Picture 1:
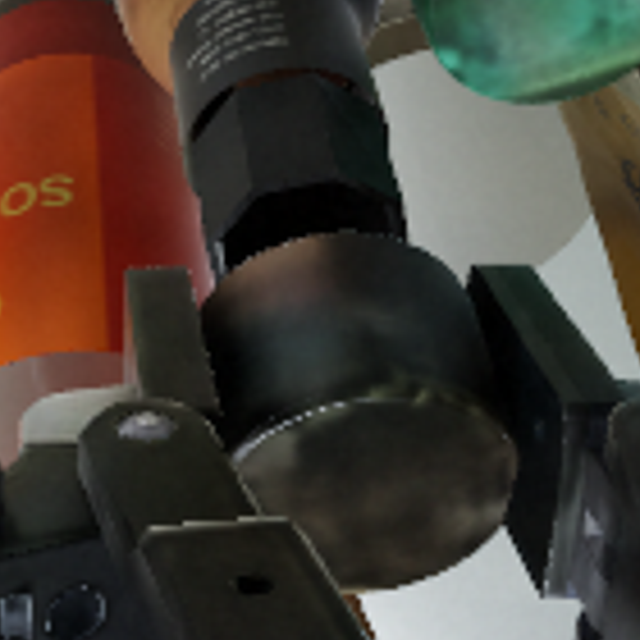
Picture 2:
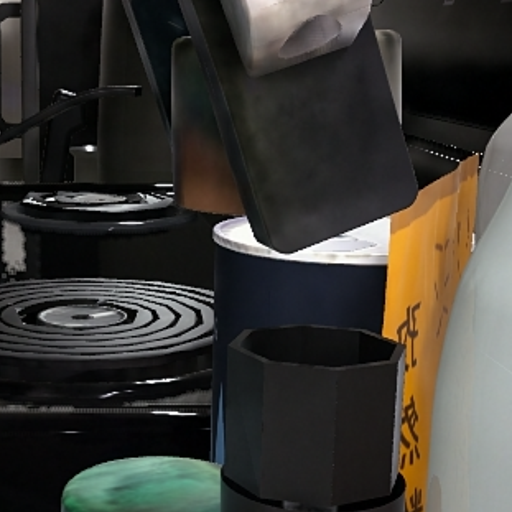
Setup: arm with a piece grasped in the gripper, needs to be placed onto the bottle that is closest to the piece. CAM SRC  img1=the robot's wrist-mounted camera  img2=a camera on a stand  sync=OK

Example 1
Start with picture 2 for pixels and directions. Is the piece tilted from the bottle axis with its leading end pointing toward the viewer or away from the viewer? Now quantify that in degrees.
1° away
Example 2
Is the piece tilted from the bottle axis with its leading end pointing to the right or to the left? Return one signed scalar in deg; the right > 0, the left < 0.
1
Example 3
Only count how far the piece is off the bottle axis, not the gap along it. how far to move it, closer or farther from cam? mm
farther, 3.8 mm
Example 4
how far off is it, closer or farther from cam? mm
closer, 3.8 mm
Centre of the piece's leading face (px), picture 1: (329, 341)
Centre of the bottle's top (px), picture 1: (309, 252)
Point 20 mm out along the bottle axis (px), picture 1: (332, 360)
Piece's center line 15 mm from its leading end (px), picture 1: (349, 434)
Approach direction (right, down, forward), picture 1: [-0.03, -0.67, 0.74]
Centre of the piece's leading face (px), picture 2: (284, 200)
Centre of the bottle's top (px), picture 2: (316, 345)
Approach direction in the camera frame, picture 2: [0.00, 0.98, 0.21]
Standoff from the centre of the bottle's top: 23.4 mm
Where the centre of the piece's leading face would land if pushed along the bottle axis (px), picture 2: (278, 349)
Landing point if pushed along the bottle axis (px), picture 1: (302, 214)
